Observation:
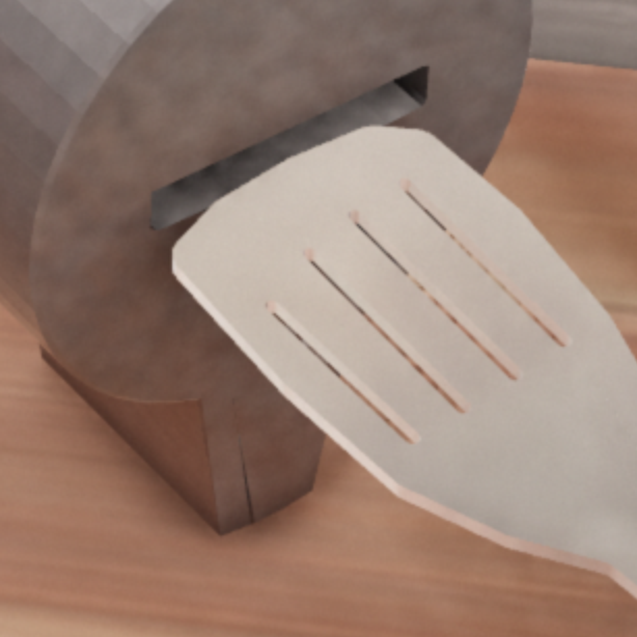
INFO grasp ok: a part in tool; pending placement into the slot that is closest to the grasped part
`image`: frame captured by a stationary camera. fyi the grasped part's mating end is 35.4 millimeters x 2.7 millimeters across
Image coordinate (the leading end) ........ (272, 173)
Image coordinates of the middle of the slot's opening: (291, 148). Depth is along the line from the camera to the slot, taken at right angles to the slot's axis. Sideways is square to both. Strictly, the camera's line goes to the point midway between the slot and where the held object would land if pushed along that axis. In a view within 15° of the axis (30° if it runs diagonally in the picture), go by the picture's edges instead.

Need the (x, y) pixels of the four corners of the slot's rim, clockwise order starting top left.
(151, 192), (429, 63), (425, 106), (149, 236)
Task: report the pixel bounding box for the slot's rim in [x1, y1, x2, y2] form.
[149, 63, 429, 236]
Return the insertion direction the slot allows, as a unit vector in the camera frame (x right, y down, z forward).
[-0.55, -0.54, 0.64]
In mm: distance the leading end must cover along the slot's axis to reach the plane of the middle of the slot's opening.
5 mm
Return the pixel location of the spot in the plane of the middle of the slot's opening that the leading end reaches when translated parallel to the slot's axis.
(245, 149)
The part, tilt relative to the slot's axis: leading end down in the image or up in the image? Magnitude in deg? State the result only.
Up, 2 deg
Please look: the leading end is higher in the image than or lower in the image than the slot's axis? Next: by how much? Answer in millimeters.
Lower, 3 mm
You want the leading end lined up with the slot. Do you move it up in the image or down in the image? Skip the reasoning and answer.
Up
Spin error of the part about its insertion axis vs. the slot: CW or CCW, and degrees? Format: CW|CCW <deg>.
CCW 6
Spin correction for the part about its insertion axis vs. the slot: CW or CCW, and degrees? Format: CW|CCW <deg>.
CW 6
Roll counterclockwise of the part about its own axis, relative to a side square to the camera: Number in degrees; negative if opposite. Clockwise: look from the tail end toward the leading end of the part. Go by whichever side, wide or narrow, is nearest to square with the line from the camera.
-28
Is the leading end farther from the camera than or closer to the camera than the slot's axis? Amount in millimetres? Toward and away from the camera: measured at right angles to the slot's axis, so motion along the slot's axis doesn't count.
Closer, 6 mm
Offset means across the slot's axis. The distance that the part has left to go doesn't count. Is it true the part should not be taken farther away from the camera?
No
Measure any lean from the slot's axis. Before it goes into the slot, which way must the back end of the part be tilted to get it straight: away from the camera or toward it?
The back end must be tilted 3° toward the camera.
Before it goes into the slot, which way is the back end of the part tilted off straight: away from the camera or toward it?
The back end is tilted 3° away from the camera.
